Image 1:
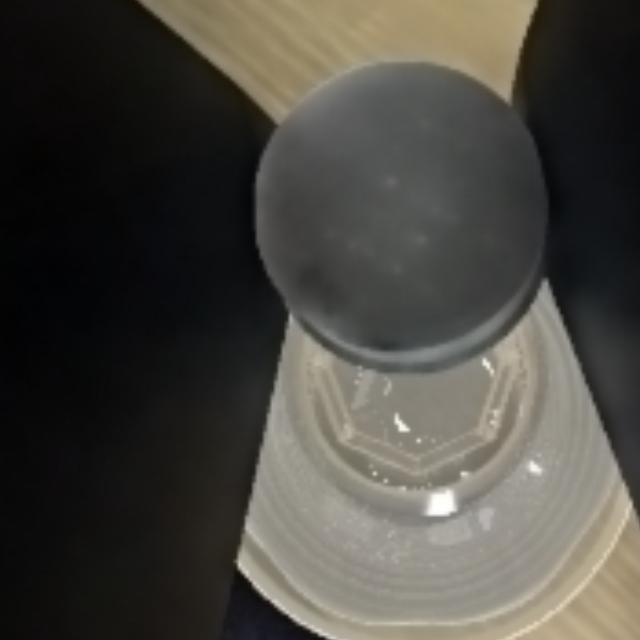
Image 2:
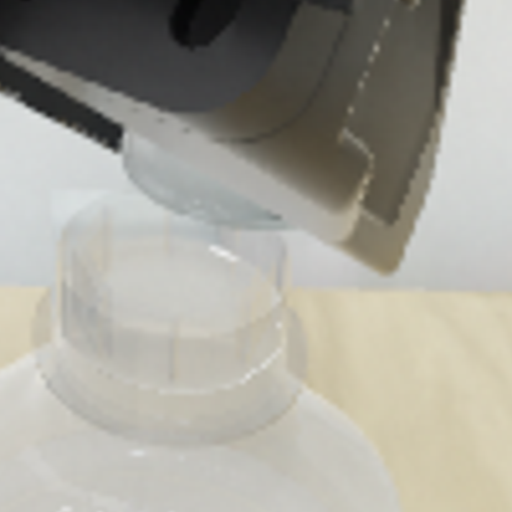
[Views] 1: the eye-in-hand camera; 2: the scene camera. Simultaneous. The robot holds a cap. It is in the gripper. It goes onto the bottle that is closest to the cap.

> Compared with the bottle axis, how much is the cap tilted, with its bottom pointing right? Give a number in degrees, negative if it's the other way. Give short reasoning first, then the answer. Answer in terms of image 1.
Bottom at [408, 223]
10 mm back along its center line: [399, 198]
If it were straight, that would be at [407, 198]
The difference has a component of 7.7 px left
At about 11.06 px/mm, that's 7.7 / 11.06 = 0.7 mm
Its upper end leans asin(0.7 / 10) = 4° that way, so its bottom points right
Final answer: 4

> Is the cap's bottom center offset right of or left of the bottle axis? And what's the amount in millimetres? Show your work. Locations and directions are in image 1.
Bottom at [408, 223], bottle at [415, 356]
Gap along the axis ≈ 6.5 mm
Pushed straight on, it lands at [409, 237]
Its miss has a component of 5.3 px left
Scale that way ≈ 9.49 px/mm
Offset = 5.3 / 9.49 = 0.6 mm
Final answer: 0.6 mm left

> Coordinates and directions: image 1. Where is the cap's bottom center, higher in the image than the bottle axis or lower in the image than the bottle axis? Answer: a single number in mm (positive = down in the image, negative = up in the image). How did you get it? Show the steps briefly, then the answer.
Bottom at [408, 223], bottle at [415, 356]
Gap along the axis ≈ 6.5 mm
Pushed straight on, it lands at [409, 237]
Its miss has a component of 119.5 px up in the image
Scale that way ≈ 9.77 px/mm
Offset = 119.5 / 9.77 = 12.2 mm
Final answer: -12.2
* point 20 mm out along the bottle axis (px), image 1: [413, 336]
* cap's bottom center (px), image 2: [250, 157]
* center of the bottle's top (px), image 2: [174, 251]
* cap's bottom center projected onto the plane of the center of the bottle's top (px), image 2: [245, 205]
